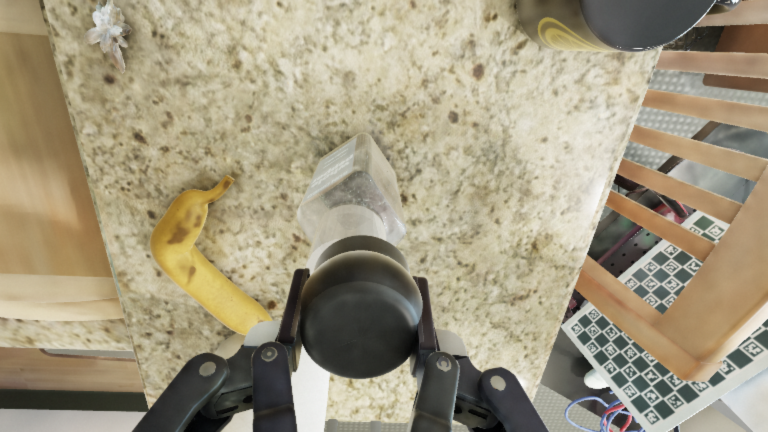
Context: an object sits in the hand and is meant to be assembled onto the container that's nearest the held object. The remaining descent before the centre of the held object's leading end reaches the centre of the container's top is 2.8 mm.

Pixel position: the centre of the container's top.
(347, 274)
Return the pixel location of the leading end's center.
(362, 278)
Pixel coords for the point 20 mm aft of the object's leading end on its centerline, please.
(361, 302)
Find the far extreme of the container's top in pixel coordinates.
(345, 308)
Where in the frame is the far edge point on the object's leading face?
(359, 318)
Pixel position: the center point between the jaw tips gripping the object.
(362, 283)
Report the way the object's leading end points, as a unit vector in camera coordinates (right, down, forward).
[-0.04, -0.37, 0.93]
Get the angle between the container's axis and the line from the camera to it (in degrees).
34 degrees
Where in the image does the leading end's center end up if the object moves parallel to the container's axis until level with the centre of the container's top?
(362, 275)
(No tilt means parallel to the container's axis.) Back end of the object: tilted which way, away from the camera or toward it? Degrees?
Toward the camera, 3°
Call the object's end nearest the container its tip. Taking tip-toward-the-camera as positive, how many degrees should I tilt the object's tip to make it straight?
3 degrees
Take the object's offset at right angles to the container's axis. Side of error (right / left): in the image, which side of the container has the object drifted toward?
Right
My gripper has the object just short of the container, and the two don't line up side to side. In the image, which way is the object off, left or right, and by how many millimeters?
Right, 7.3 mm
